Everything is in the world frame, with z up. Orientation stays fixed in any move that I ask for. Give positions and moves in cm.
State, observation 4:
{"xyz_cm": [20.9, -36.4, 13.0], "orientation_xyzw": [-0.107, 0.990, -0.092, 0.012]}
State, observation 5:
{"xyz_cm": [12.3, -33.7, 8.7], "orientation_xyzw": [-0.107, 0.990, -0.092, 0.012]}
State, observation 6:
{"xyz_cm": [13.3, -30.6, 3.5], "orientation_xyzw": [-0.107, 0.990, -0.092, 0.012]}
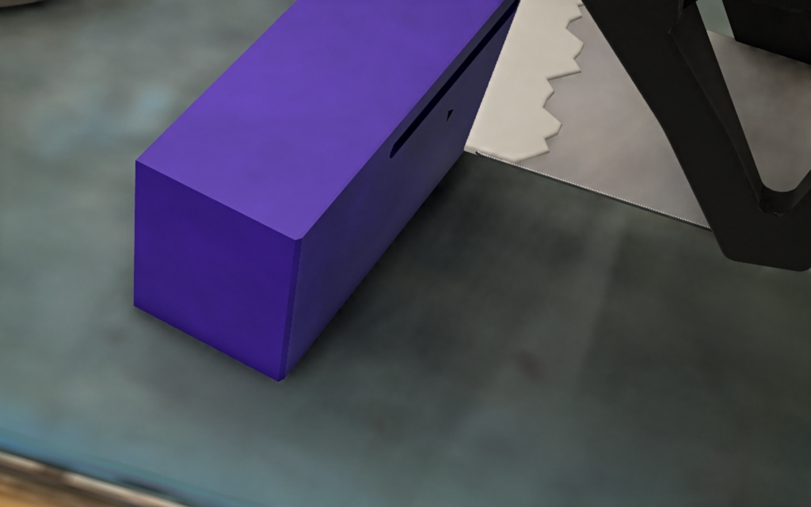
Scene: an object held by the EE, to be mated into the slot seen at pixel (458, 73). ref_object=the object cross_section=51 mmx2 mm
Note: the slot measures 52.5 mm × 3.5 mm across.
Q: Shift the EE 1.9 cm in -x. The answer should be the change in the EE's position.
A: [-1.9, 0.0, 0.0]

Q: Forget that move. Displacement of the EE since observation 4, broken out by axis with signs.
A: [-7.6, 5.8, -9.5]

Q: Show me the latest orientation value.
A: [-0.107, 0.990, -0.092, 0.012]
